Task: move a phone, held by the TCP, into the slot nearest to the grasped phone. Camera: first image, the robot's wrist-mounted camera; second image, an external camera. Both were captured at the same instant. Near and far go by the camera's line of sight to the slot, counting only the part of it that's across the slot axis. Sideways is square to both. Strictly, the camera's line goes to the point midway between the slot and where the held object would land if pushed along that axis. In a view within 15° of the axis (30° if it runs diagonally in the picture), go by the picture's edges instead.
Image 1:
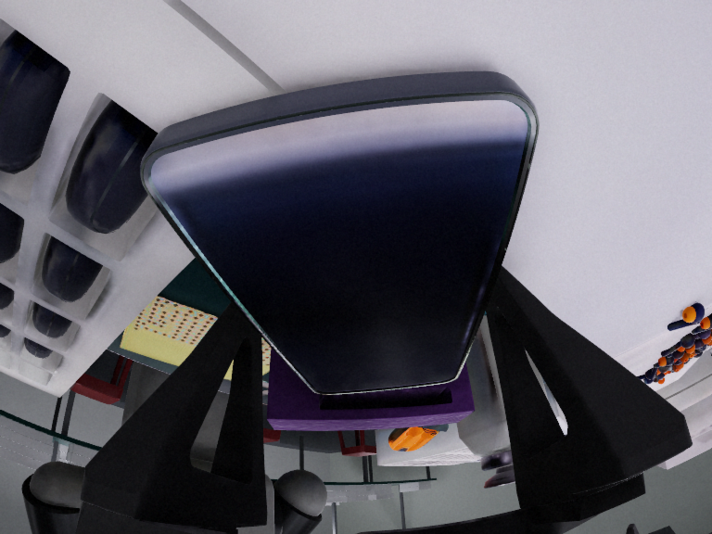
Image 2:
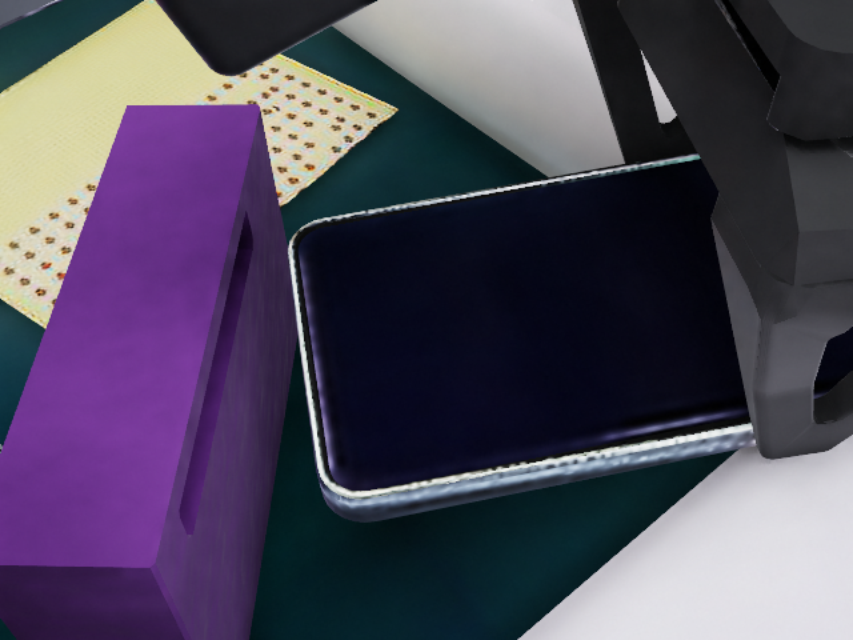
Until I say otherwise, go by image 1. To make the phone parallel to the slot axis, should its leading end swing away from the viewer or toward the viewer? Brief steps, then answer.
Leading end at (385, 382)
50 mm back along its center line: (378, 350)
If it were straight, that would be at (403, 345)
The difference has a component of 15.0 px toward the viewer
At about 2.1 px/mm, that's 15.0 / 2.1 = 7.1 mm
Its back end leans asin(7.1 / 50) = 8° that way, so its leading end points away from the viewer
Answer: toward

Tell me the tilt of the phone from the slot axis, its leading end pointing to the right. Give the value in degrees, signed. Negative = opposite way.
10

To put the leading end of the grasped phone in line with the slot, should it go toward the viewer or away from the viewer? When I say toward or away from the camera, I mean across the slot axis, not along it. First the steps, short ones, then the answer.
Image 1: leading end at (385, 382), slot at (387, 399)
Image 2: leading end at (303, 363), slot at (221, 359)
Let g be the gap along the axis, d the offset away from image 1's camera, and s the offset to the right in image 1
s ≈ -5.3 mm
In image 1 it looks 7.5 mm out along the axis: 0.32 g + 0.95 d + 0.04 s = 7.5
In image 2 it looks 17.1 mm out along the axis: 0.97 g + 0.08 d - 0.23 s = 17.1
Solving: g = 16.2 mm, d = 2.7 mm
Answer: toward
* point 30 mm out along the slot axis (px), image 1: (396, 383)
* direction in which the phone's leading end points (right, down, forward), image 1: [0.14, 0.57, 0.81]
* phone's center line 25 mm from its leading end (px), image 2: (418, 342)
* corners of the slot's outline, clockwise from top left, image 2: (246, 208), (254, 242), (191, 544), (178, 513)
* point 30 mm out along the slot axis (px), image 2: (364, 360)
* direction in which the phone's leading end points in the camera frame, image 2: [-0.98, 0.18, -0.06]
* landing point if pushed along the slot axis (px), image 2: (228, 363)
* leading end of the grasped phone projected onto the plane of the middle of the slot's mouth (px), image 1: (381, 391)

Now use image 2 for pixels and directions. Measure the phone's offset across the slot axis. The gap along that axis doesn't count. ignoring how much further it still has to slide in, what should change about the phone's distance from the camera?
make it closer

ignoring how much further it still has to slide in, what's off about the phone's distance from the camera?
it's too far
